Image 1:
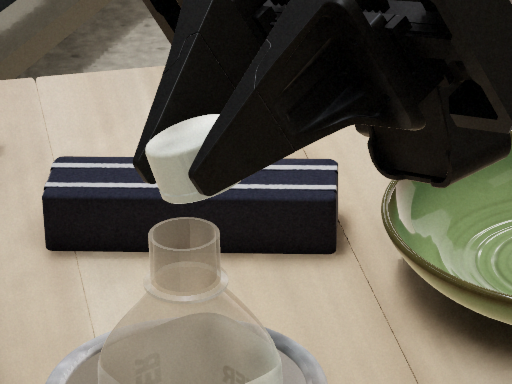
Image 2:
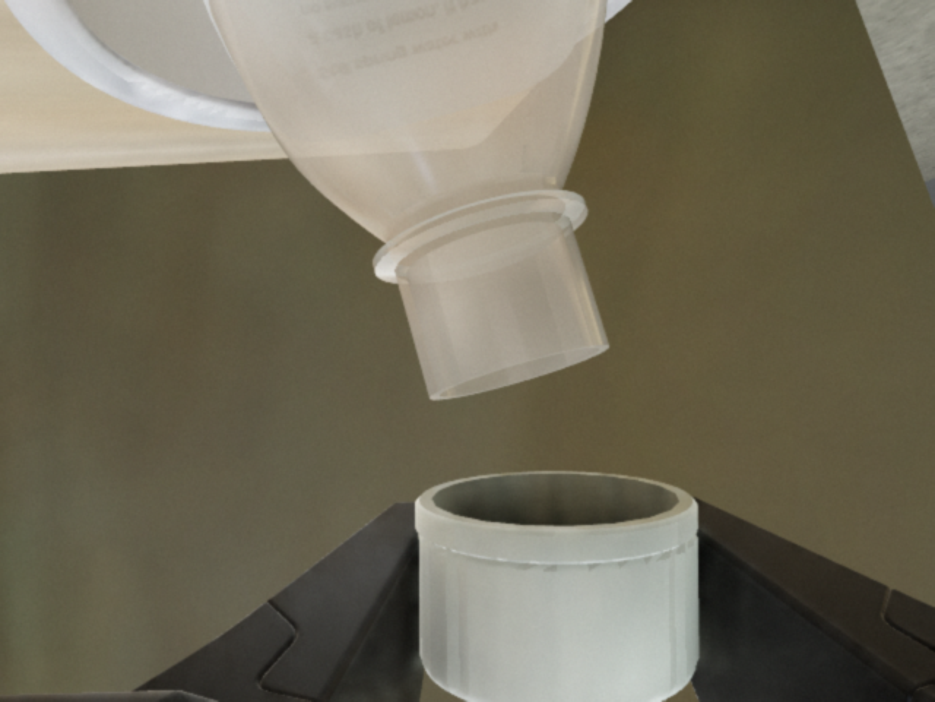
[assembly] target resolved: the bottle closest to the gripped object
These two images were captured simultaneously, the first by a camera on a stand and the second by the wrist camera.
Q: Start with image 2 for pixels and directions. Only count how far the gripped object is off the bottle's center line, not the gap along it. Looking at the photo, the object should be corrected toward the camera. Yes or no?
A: No

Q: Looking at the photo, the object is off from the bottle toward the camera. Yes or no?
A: Yes

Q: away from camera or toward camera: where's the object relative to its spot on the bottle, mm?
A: toward camera, 11 mm

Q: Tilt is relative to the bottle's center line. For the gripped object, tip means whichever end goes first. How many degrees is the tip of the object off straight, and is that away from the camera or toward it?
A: 10°, toward the camera

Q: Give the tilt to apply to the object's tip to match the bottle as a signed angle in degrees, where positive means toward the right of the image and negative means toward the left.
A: -15°
